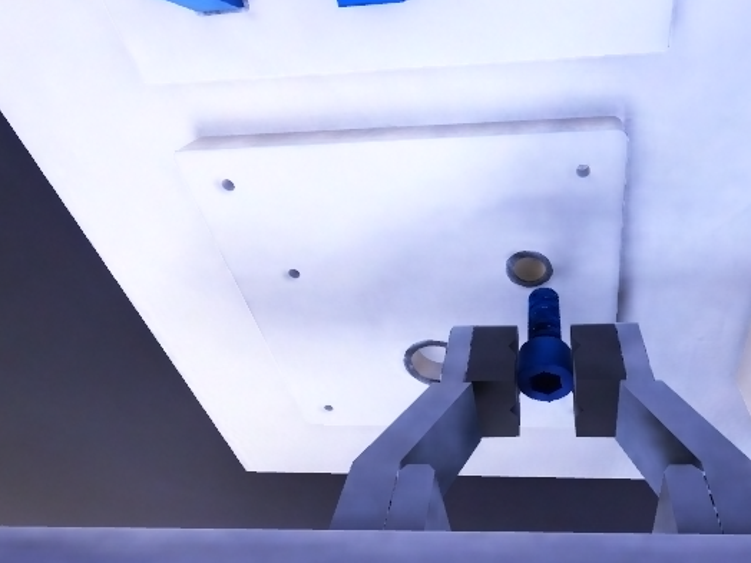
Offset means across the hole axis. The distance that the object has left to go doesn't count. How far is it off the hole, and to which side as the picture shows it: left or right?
4 mm to the right

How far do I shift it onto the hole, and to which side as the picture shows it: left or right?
4 mm to the left

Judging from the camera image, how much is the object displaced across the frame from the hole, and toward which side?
4 mm toward the right

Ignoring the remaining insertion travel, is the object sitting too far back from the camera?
Yes.

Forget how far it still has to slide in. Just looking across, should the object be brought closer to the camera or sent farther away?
closer

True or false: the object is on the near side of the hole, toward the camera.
False
